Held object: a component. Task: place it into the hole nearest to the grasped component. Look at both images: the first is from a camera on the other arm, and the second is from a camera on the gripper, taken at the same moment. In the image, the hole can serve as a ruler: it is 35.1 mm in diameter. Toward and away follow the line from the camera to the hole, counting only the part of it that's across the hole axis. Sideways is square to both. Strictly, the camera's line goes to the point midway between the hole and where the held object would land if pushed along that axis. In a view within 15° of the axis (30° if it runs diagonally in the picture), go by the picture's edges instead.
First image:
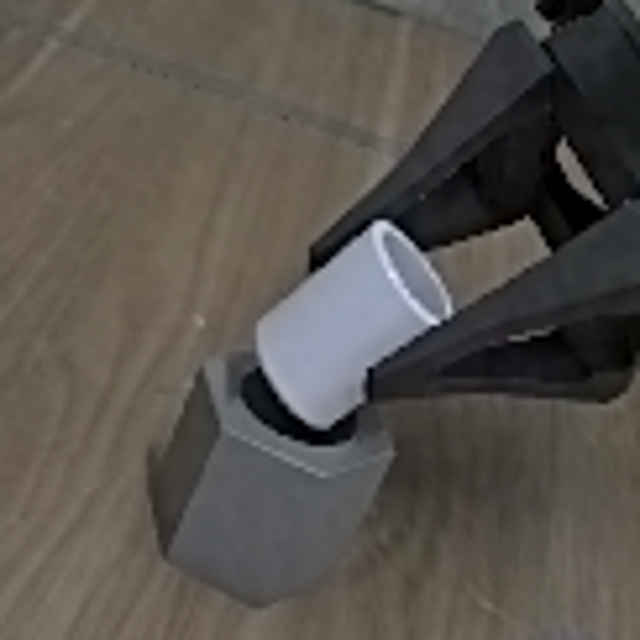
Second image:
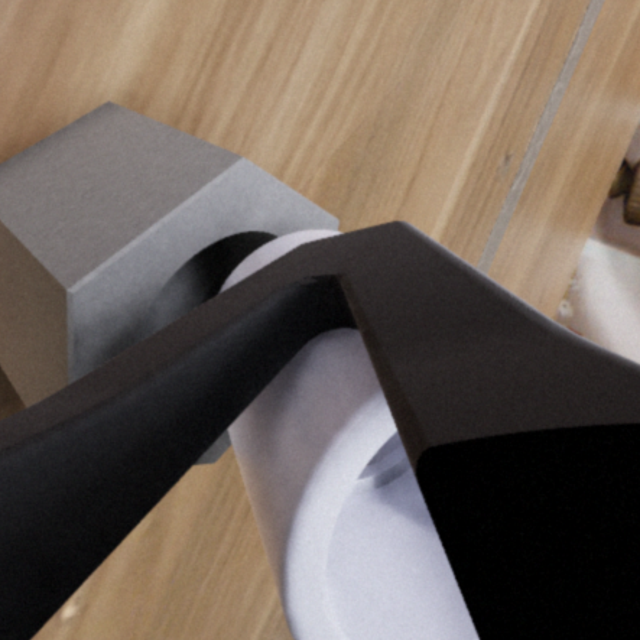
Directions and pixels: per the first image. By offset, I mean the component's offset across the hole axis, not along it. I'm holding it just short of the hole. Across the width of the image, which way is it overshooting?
To the left.
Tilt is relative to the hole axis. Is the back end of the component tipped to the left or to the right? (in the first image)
right
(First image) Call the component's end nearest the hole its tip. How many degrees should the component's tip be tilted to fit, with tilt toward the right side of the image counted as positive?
29°
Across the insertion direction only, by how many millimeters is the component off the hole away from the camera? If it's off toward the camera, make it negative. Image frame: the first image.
-6.6 mm
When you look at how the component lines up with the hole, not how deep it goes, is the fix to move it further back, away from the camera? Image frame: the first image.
Yes
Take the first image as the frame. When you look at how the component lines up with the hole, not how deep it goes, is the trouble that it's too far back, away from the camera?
No
